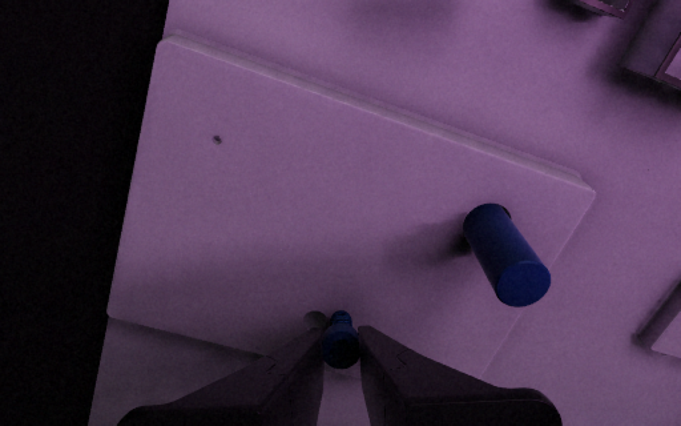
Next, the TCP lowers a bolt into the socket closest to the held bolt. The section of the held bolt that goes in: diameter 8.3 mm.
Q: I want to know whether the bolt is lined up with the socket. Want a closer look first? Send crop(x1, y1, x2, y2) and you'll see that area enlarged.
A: crop(240, 270, 390, 420)
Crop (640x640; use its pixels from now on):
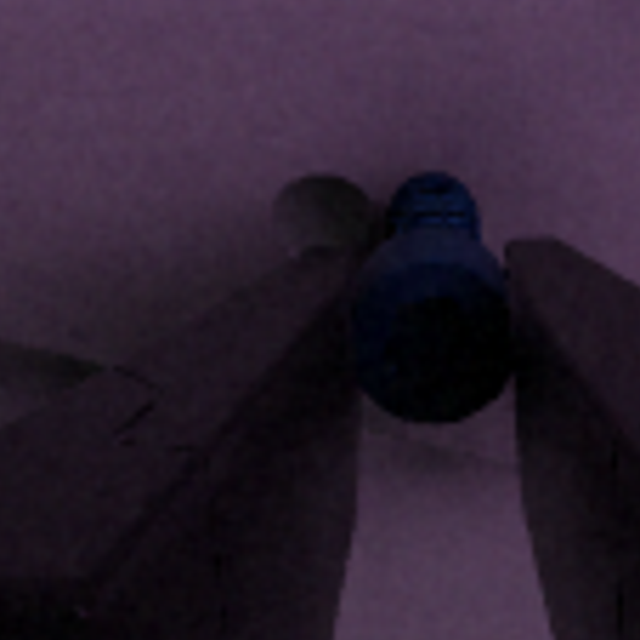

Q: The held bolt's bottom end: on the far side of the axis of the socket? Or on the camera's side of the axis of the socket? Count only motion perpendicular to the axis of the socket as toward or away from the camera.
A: camera's side

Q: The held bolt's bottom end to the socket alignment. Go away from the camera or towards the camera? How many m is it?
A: away, 0.0022 m

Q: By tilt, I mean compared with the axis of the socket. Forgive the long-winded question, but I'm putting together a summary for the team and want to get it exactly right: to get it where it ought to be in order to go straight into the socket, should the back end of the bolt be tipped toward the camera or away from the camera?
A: Away

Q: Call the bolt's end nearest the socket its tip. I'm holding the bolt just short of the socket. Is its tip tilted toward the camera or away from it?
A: Away from the camera.
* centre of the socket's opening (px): [320, 216]
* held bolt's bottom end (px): [432, 218]
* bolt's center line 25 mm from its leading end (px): [436, 330]
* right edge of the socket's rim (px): [371, 215]
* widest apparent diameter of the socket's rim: 100 px
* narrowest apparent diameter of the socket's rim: 81 px
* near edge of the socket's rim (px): [319, 175]
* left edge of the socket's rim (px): [270, 217]
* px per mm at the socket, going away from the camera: 9.0
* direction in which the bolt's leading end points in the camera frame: [-0.01, -0.12, 0.99]
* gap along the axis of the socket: 0.0032 m
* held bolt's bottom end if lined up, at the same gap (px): [320, 240]
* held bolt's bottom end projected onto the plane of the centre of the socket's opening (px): [431, 195]
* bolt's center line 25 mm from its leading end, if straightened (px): [442, 427]
